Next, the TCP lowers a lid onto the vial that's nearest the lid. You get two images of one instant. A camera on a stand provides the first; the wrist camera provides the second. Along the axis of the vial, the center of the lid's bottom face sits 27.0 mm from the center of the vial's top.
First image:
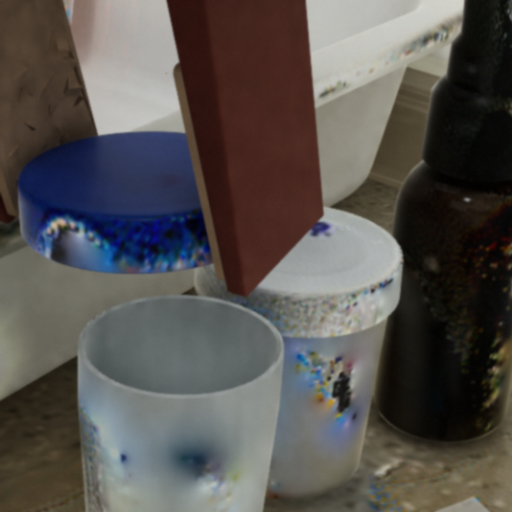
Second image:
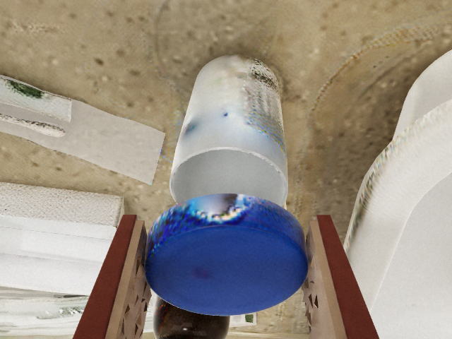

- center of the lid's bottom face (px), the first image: (147, 223)
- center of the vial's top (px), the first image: (182, 341)
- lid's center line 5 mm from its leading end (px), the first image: (146, 195)
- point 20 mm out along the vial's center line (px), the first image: (187, 242)
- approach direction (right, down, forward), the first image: [-0.13, 0.90, 0.42]
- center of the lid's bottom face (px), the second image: (225, 244)
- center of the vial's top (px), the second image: (228, 190)
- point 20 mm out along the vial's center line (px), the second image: (223, 244)
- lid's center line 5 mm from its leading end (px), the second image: (226, 261)
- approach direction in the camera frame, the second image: [0.06, -0.72, 0.69]
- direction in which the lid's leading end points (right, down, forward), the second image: [-0.02, -0.71, 0.70]
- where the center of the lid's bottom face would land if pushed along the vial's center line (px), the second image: (231, 168)
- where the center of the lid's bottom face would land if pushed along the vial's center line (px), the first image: (143, 362)

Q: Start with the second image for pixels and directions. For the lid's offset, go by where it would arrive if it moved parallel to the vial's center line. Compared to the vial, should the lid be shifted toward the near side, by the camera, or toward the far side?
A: Toward the far side, 9.8 mm.

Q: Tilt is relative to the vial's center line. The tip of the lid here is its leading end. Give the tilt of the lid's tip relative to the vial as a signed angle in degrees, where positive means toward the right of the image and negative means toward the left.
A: -4.6°

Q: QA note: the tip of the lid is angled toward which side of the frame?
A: Left

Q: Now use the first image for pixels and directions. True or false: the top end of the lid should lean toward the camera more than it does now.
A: True

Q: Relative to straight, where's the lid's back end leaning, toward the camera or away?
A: It's leaning away from the camera.
